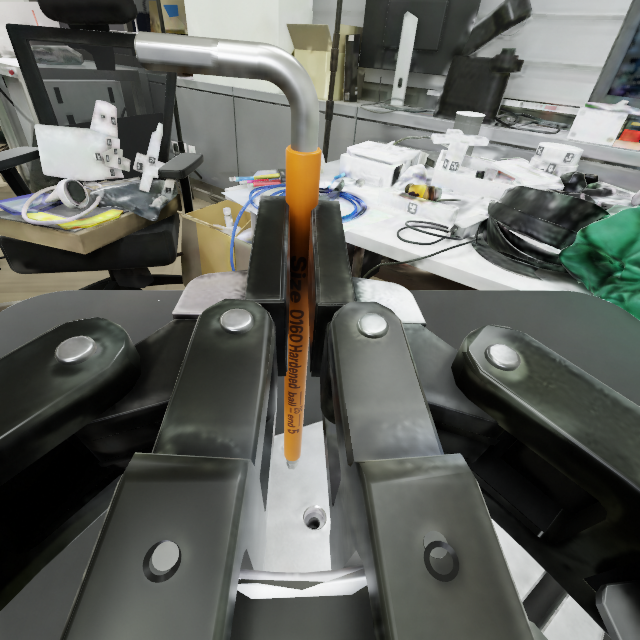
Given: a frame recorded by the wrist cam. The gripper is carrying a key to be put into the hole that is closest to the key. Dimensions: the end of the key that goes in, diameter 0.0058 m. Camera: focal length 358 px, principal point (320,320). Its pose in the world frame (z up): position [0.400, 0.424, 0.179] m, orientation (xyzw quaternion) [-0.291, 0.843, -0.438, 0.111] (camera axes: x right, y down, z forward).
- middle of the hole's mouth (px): (314,517)
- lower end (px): (292,465)
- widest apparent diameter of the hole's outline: 23 px
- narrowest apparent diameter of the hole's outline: 21 px
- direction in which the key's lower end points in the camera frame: [-0.07, 0.75, 0.66]
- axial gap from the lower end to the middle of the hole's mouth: 46.3 mm
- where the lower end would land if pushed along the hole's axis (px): (290,513)
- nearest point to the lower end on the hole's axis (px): (320,470)
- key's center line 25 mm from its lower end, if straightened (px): (293,432)

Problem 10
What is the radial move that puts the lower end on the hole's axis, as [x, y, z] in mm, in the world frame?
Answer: [-12.1, -6.4, 0.0]

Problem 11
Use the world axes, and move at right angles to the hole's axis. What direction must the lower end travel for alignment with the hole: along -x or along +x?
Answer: -x

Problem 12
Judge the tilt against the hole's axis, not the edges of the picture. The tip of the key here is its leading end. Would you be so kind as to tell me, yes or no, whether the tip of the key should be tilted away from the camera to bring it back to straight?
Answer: No

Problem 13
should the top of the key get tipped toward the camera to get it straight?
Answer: no

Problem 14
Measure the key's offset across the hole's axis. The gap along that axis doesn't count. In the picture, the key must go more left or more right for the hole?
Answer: More right

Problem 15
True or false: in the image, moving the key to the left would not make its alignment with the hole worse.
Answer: False

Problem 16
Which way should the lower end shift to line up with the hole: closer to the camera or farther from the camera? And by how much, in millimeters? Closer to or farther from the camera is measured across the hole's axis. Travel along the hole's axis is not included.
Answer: 1.3 mm closer

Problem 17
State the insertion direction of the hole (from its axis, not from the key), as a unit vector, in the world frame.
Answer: [0.00, 0.00, -1.00]
